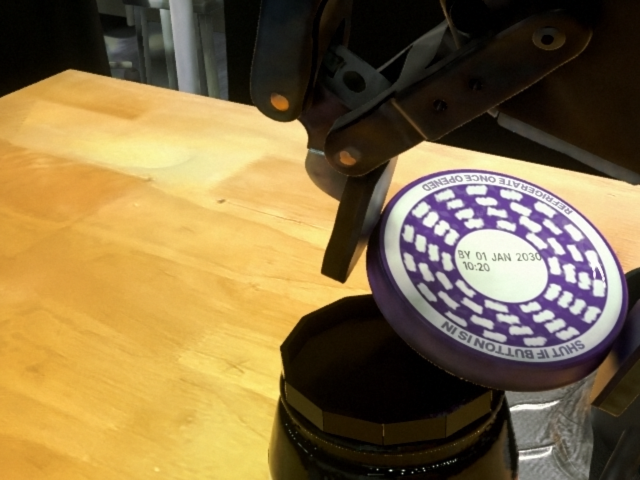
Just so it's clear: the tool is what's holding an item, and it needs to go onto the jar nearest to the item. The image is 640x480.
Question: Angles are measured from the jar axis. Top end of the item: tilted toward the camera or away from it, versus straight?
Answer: Toward
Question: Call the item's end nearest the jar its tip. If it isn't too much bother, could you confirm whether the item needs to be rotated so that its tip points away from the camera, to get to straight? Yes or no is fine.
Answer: No
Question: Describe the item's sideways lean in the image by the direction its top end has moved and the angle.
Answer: Right, 16°
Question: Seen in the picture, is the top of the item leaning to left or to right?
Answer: right
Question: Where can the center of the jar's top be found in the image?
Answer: (391, 350)
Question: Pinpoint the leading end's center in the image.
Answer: (492, 282)
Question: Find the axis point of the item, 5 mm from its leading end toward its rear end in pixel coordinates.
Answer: (498, 270)
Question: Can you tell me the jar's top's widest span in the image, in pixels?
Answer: 222 px
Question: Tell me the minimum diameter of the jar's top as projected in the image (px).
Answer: 131 px
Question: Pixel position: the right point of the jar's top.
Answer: (505, 354)
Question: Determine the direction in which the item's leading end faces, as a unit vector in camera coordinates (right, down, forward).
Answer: [-0.19, 0.66, 0.73]
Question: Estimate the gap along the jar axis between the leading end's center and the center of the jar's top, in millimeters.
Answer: 21 mm
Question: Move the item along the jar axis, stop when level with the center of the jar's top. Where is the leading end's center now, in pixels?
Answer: (489, 349)
